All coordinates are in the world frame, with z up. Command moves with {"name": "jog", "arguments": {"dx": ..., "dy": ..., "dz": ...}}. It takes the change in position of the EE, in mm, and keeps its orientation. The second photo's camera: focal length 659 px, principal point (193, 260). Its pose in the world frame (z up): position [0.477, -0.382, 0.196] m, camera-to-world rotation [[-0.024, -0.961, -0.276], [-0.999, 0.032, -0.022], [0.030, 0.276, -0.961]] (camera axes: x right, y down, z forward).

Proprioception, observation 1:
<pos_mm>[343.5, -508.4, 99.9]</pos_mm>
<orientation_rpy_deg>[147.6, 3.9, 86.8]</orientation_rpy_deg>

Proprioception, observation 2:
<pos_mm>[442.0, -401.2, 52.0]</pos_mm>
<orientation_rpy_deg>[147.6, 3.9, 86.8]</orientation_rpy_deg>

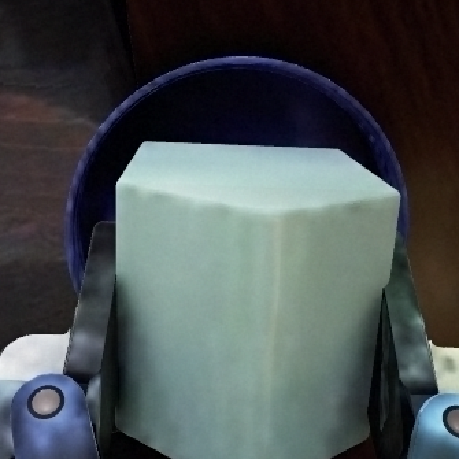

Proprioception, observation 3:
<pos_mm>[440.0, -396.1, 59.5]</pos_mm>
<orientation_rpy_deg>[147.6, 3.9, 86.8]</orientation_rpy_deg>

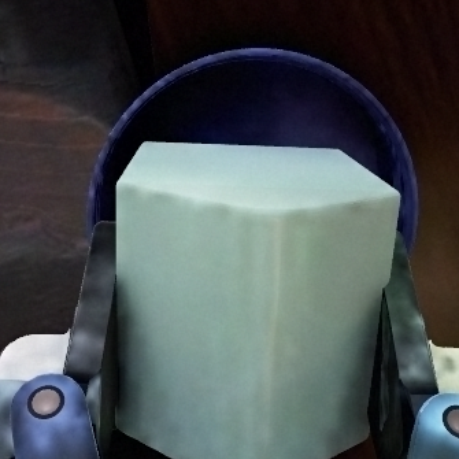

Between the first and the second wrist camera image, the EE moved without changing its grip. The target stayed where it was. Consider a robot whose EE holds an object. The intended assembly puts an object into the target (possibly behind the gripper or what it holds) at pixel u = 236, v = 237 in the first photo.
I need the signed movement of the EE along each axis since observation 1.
[96.5, 112.3, -40.4]
